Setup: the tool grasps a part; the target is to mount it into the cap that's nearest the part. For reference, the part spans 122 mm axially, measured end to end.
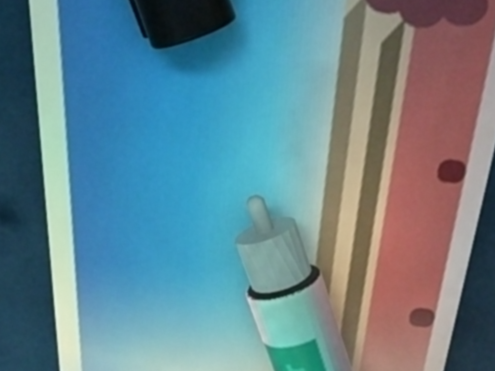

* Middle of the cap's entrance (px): (194, 34)
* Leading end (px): (253, 195)
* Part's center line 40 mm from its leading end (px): (312, 367)
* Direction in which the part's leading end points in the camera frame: [-0.31, -0.86, -0.41]
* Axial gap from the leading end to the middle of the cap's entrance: 30 mm
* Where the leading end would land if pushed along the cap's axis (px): (198, 37)
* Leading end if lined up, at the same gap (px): (247, 186)

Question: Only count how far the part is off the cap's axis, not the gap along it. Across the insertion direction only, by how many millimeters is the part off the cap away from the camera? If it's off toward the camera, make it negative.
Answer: -6 mm

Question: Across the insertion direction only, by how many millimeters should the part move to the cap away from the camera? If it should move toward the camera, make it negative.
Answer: +6 mm

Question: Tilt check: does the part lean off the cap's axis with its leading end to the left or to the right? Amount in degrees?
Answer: 0°

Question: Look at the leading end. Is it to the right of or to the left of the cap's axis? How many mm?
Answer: 0 mm

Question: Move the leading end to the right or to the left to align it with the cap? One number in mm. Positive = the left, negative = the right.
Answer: 0

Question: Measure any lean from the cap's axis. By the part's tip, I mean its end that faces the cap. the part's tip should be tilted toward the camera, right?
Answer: yes

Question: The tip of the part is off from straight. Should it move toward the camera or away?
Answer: toward
